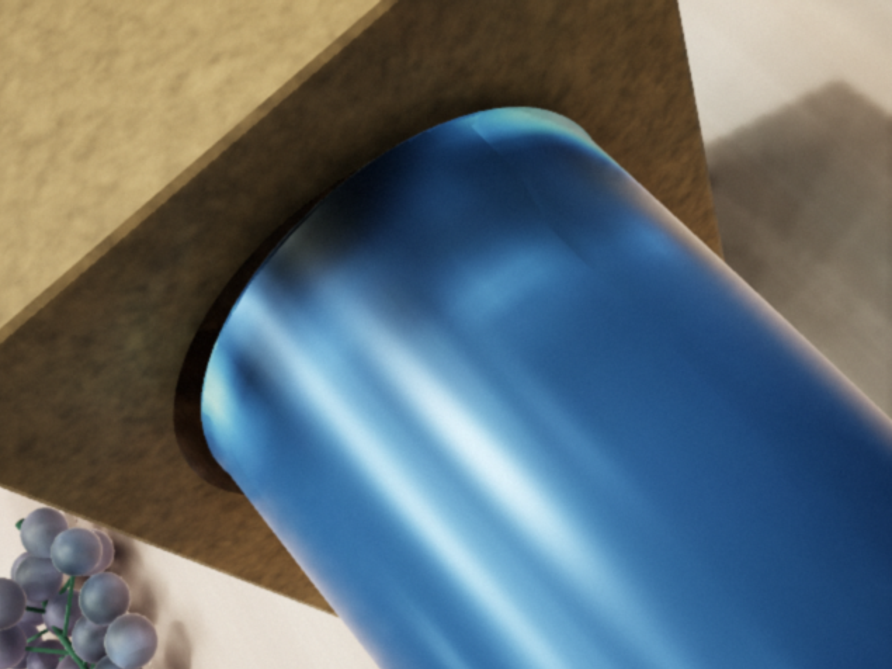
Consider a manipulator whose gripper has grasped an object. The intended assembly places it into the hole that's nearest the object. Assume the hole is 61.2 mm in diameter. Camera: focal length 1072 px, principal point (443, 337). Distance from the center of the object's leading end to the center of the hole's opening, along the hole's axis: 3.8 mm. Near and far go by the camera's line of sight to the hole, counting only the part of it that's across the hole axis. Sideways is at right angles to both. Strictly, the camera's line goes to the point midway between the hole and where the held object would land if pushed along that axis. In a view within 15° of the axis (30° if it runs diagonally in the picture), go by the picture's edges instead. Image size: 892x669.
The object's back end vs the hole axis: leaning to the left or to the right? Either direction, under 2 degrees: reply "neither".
neither
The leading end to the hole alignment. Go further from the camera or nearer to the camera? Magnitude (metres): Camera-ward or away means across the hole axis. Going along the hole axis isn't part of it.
Further, 0.0057 m
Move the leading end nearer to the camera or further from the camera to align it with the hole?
Further
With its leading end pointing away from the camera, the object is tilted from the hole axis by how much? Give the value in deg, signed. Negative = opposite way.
-1
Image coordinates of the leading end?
(414, 311)
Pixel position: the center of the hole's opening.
(390, 330)
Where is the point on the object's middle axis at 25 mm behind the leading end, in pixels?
(544, 452)
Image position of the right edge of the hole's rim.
(566, 176)
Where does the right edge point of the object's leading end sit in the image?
(594, 151)
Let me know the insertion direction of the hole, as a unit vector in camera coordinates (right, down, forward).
[-0.58, -0.65, 0.49]
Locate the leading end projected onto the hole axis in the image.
(406, 349)
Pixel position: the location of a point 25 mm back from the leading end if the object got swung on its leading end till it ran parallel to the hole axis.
(540, 453)
